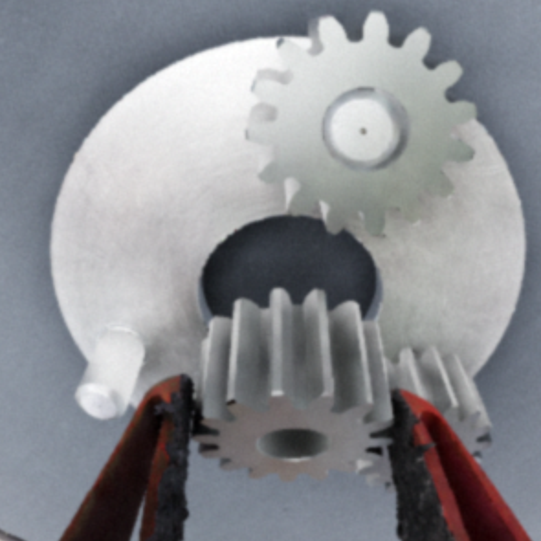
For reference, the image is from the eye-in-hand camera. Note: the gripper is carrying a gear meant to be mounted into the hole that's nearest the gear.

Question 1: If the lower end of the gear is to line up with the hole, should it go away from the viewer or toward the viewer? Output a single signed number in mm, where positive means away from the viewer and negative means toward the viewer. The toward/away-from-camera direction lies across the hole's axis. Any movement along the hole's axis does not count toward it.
0.0
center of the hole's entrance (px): (290, 301)
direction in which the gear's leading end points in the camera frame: [0.05, -0.75, 0.66]
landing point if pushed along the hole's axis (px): (290, 301)
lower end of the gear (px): (292, 349)
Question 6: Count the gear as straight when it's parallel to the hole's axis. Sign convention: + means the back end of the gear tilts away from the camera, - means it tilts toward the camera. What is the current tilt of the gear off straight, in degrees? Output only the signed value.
+13
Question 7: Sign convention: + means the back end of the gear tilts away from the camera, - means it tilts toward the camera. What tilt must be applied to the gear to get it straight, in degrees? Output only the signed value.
-13
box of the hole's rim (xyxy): [198, 216, 381, 370]
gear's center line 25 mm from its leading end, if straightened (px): (294, 429)
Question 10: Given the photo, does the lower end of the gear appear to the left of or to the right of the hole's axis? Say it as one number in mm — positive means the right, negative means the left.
0.0
